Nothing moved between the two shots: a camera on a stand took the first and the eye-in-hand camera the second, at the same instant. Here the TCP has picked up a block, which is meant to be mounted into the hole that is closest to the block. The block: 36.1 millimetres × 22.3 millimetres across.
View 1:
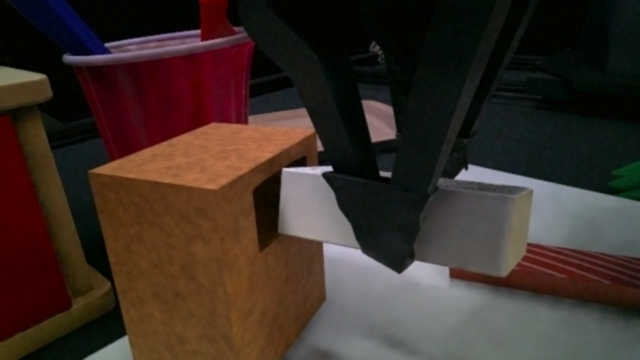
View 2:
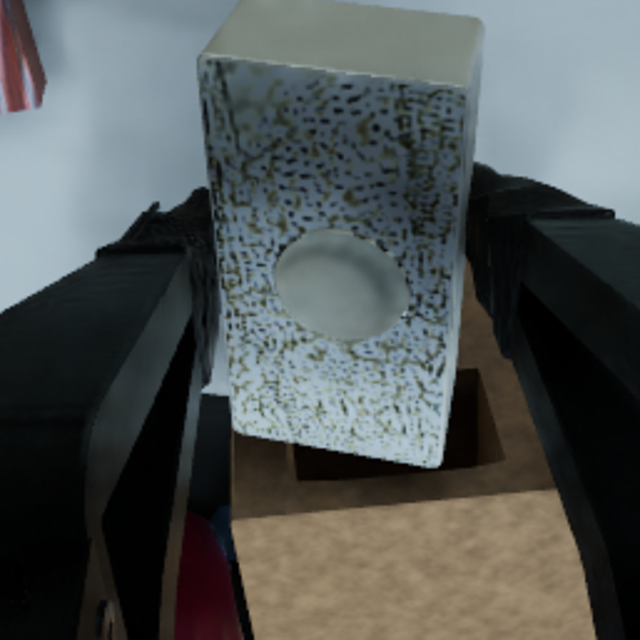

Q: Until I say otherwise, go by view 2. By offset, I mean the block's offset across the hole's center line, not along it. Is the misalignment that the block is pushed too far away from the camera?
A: Yes

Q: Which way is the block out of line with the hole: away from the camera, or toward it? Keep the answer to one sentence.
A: It is out of line away from the camera.

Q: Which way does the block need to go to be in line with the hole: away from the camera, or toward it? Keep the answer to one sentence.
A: It needs to go toward the camera.

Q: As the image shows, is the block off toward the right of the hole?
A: No

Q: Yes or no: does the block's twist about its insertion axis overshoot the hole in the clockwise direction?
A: Yes

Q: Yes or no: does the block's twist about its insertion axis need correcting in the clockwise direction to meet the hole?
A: No

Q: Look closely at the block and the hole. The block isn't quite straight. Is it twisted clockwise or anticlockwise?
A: clockwise

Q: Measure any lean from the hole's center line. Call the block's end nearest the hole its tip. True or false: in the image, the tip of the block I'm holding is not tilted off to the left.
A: False

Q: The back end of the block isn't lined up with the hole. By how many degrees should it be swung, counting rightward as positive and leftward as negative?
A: -3.6°

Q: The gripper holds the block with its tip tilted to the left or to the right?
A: The tip is tilted to the left.

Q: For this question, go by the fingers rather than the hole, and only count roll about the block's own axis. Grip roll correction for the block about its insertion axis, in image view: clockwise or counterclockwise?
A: counterclockwise

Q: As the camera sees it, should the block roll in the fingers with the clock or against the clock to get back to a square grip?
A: against the clock
